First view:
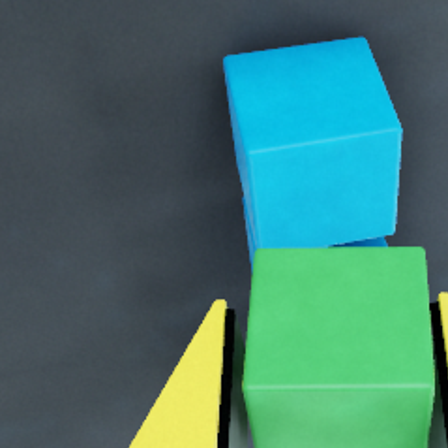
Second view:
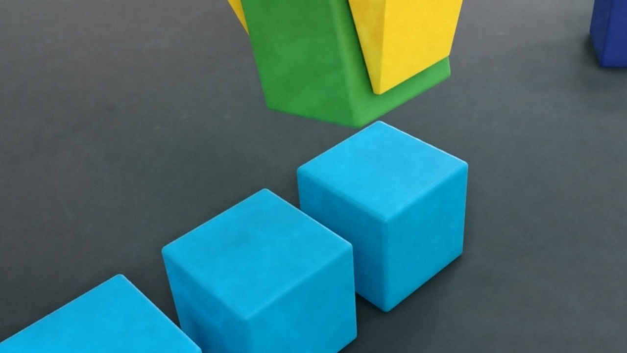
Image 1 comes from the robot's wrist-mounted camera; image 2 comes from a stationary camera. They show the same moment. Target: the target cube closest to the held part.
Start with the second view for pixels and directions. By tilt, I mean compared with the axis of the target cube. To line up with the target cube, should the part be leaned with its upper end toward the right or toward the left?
Its upper end should be leaned toward the right.

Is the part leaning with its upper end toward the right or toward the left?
Its upper end is leaning toward the left.

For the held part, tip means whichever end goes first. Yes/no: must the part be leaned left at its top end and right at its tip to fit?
no

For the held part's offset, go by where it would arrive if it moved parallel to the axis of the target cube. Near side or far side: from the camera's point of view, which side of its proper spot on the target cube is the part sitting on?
Near side

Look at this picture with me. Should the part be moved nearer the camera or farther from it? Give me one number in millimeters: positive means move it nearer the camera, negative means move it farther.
-2.2 mm

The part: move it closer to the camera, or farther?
Farther

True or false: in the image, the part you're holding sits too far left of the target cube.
True

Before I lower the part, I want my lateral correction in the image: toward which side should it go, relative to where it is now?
The right.

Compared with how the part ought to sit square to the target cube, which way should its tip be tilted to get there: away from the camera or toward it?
Away from the camera
